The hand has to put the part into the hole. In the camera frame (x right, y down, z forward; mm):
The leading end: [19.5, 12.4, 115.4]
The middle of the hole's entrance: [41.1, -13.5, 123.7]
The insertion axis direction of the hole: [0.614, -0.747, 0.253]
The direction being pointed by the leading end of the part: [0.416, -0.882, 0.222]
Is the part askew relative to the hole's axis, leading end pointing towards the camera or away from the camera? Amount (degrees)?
Towards, 4°
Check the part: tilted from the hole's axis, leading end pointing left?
Yes
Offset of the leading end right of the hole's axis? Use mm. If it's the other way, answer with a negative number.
-0.4
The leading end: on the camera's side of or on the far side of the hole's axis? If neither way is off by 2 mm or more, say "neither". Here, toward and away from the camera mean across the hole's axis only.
neither
